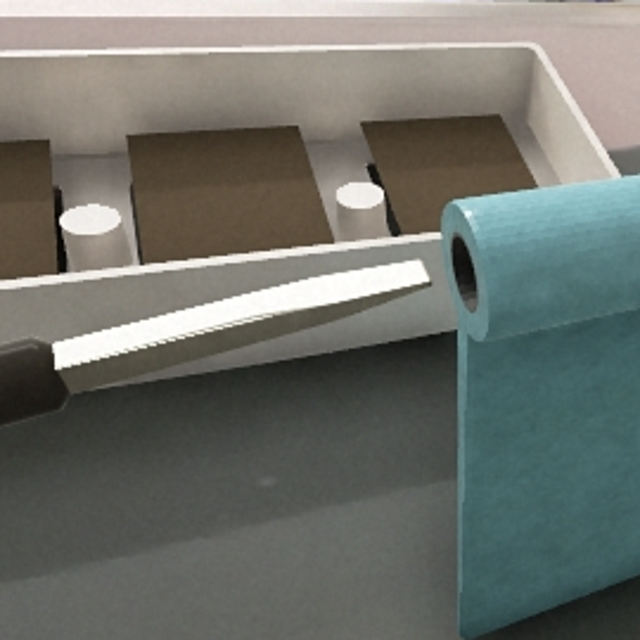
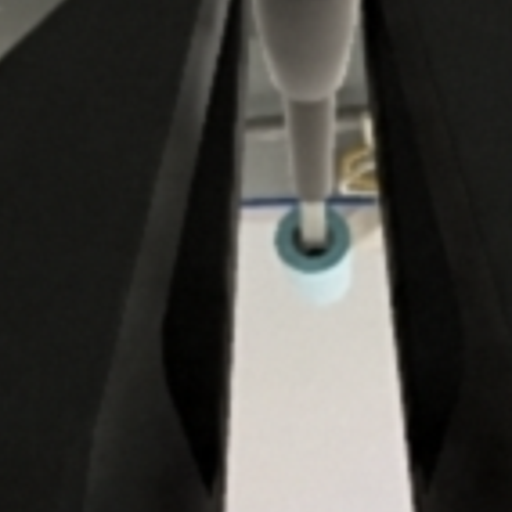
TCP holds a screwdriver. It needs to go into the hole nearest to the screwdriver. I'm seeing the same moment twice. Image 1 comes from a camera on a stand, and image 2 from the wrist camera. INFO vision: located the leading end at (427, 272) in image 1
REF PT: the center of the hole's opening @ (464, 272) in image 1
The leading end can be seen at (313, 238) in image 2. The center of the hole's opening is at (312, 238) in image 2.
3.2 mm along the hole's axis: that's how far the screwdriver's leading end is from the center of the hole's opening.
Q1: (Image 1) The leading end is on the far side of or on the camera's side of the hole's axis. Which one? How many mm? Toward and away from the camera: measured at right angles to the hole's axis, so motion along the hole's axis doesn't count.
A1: Camera's side, 0.2 mm
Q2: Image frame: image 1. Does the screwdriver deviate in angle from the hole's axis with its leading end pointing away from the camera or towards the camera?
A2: Towards
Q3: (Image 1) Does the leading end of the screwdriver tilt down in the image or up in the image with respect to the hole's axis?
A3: Up
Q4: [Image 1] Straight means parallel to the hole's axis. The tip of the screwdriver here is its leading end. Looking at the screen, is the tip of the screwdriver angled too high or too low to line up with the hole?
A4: Too high
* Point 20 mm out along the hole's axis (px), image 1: (218, 316)
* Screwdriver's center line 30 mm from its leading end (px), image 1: (31, 377)
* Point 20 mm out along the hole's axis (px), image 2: (309, 219)
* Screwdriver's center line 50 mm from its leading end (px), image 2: (310, 137)
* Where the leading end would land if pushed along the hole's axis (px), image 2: (314, 241)
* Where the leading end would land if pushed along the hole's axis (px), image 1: (463, 265)
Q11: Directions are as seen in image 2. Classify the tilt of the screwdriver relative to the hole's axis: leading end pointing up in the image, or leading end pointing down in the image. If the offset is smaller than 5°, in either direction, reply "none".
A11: Down
